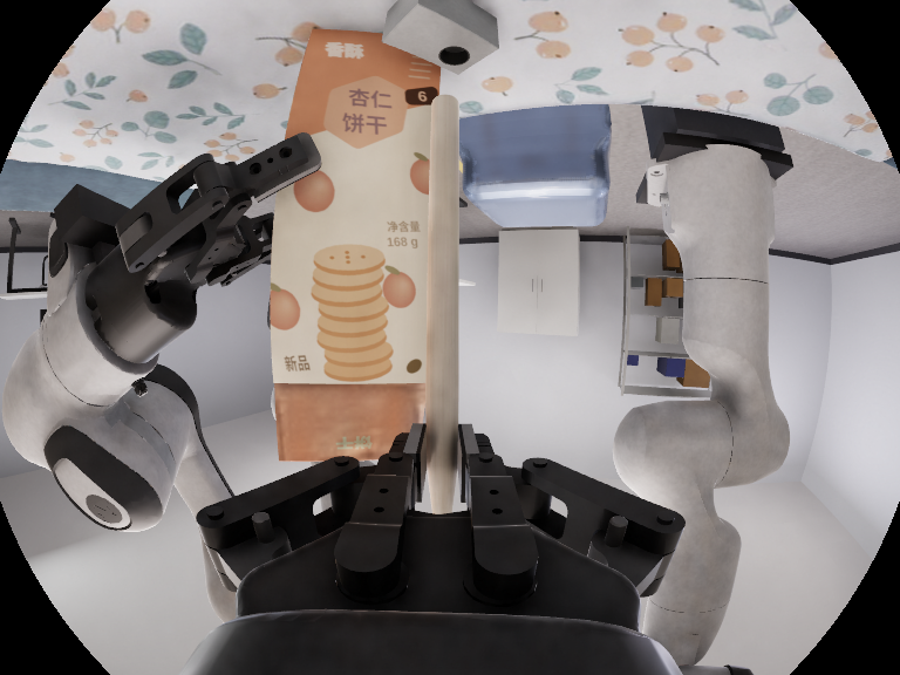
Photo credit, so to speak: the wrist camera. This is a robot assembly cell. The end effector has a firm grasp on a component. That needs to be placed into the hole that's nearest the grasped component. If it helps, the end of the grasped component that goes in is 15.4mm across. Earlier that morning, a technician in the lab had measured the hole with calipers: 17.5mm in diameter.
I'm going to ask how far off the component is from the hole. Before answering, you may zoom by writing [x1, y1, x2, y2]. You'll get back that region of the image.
[350, 0, 540, 190]
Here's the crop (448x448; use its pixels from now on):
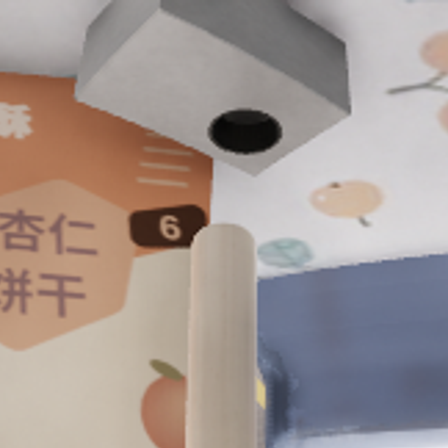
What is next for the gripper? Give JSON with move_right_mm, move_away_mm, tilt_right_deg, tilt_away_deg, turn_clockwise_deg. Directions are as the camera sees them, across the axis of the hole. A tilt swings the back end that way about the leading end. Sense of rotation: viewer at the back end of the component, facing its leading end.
{"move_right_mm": 4.3, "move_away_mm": -0.1, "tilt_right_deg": -1, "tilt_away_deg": 6, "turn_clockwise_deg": 0}
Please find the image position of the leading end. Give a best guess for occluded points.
[224, 234]
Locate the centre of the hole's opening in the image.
[245, 132]
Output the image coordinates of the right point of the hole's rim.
[279, 133]
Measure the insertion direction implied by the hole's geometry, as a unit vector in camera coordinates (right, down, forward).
[0.02, -1.00, -0.09]
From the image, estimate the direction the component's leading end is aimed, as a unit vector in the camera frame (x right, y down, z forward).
[0.01, -1.00, 0.02]
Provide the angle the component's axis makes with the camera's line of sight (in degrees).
47.6
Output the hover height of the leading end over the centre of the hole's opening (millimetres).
37.0
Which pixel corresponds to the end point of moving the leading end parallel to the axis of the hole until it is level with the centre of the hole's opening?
[228, 132]
